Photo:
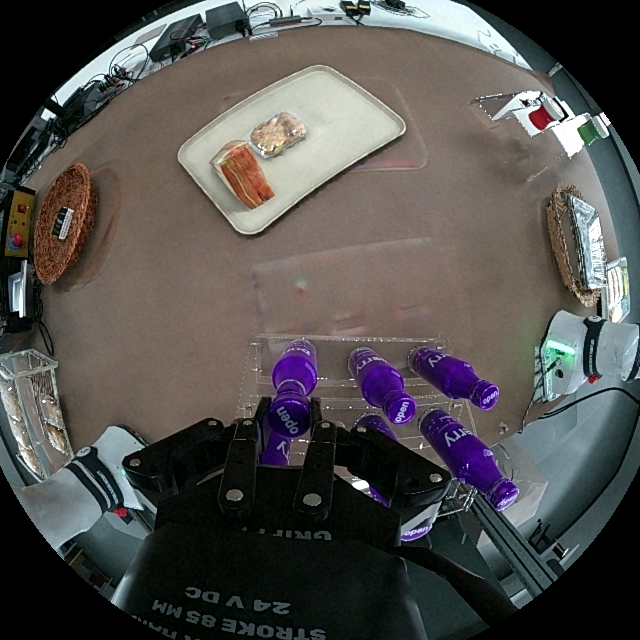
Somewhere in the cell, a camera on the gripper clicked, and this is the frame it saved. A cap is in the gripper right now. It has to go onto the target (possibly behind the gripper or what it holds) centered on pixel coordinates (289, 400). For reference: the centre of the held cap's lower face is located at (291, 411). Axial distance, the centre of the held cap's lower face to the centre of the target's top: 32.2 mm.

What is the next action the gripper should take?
Tilt the cap's tail end 7° away from the camera, pivoting on its leading end. Shift the cap 3.2 mm left and 7.0 mm away from the camera. Then slide it straight on.
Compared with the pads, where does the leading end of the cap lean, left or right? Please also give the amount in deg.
1° right
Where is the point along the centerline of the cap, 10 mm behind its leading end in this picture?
(290, 415)
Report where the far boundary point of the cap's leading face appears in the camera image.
(287, 429)
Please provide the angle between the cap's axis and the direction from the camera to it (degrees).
19
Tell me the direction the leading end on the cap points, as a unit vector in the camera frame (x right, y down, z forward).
[-0.04, 0.05, 1.00]
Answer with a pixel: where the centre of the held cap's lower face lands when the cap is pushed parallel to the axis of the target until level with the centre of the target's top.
(294, 394)
